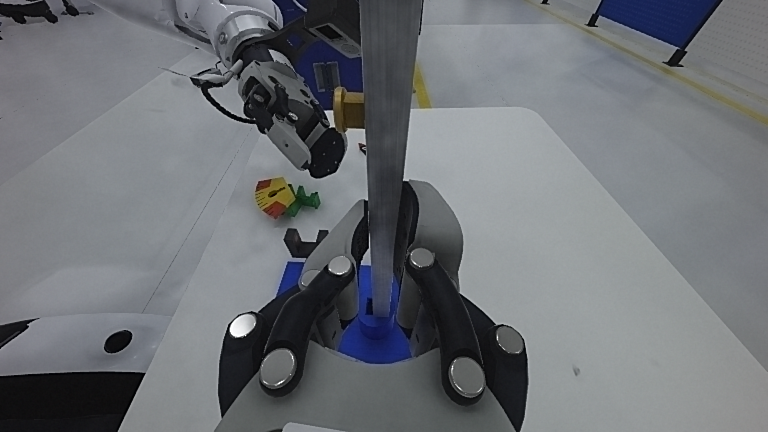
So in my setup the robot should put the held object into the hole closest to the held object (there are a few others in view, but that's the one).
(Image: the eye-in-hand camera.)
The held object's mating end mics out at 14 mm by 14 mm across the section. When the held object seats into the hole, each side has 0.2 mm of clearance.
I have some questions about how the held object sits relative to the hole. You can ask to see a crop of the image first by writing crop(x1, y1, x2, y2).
crop(340, 260, 440, 360)
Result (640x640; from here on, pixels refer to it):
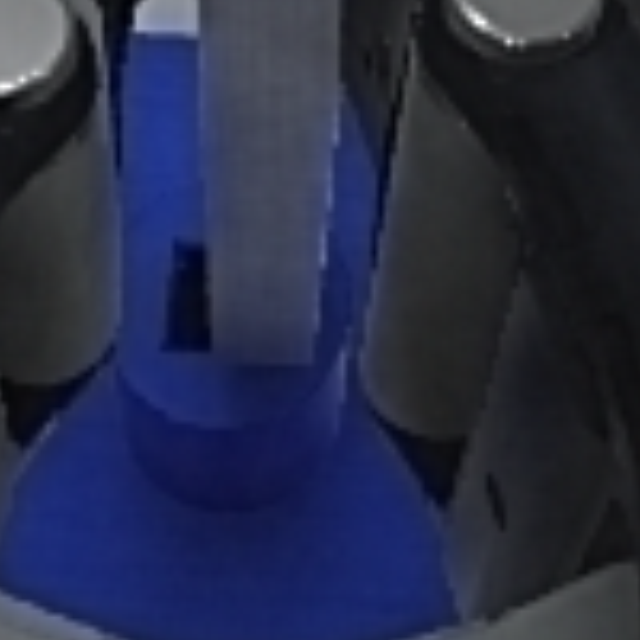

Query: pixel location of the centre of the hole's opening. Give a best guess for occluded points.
[224, 298]

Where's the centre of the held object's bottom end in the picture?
[264, 314]

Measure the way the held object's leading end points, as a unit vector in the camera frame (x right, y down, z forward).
[-0.02, 0.63, 0.78]

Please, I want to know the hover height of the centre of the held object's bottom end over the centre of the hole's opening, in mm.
1

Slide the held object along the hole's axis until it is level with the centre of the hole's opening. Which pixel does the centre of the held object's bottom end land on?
[264, 316]

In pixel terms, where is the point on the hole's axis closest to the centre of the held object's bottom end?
[224, 295]

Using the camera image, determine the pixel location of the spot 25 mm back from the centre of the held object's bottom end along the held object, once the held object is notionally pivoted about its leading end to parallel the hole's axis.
[263, 241]

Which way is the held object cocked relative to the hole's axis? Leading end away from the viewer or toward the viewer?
Away

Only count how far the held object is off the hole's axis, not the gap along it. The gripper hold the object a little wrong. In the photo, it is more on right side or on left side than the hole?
Right side

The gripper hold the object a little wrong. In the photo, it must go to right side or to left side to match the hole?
Left side

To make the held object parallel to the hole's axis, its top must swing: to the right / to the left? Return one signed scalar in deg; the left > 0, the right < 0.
0.8

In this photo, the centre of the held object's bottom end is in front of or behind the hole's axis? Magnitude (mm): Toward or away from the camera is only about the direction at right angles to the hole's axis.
3 mm in front

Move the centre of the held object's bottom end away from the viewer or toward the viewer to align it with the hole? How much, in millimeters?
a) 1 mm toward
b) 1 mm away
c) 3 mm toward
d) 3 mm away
d
